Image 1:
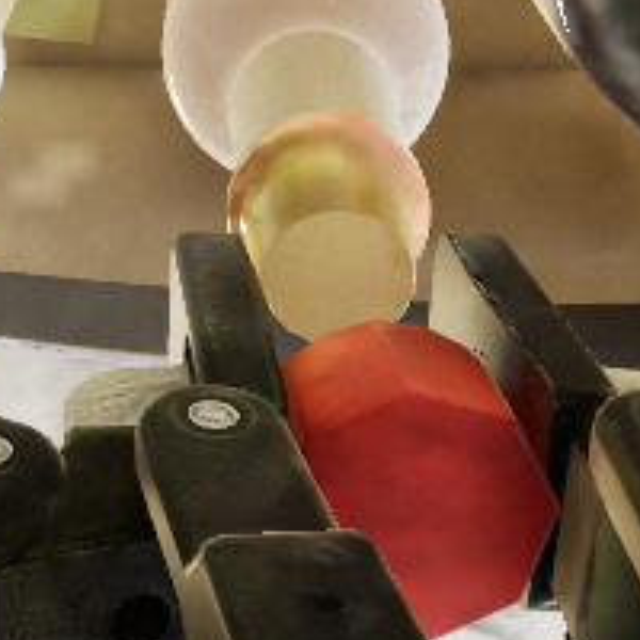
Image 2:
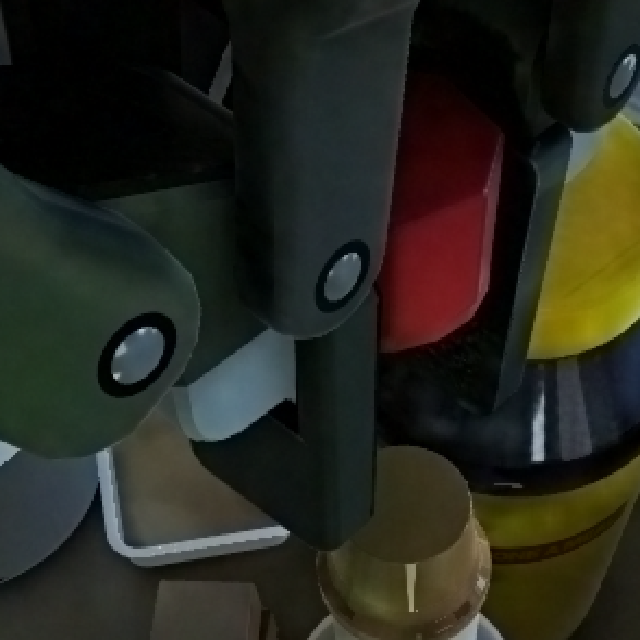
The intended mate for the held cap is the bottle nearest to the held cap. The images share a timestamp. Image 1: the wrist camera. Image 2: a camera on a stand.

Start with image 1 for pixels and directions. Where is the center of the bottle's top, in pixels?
(338, 278)

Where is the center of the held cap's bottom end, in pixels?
(379, 437)

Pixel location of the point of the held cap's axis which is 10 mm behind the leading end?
(404, 493)

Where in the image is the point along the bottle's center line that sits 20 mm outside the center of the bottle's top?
(350, 363)

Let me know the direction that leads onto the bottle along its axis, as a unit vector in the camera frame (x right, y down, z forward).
[0.13, -0.33, 0.94]

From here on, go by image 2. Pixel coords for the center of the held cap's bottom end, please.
(370, 267)

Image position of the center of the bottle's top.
(404, 502)

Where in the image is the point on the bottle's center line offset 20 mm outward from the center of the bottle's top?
(403, 420)

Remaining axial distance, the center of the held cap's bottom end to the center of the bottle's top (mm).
42.0 mm

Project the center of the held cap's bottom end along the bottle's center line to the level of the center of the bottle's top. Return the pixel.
(380, 479)

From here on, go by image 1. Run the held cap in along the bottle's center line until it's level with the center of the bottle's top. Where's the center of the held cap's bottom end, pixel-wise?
(346, 243)

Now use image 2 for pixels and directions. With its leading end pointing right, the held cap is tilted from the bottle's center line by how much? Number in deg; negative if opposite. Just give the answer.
-1

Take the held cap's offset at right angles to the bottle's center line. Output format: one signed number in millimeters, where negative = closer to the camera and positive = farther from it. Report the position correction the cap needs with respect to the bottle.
-3.7

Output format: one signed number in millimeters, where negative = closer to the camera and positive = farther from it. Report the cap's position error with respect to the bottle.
3.7

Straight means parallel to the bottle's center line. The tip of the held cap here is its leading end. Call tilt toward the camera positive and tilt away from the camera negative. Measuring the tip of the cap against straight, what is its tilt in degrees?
+8°
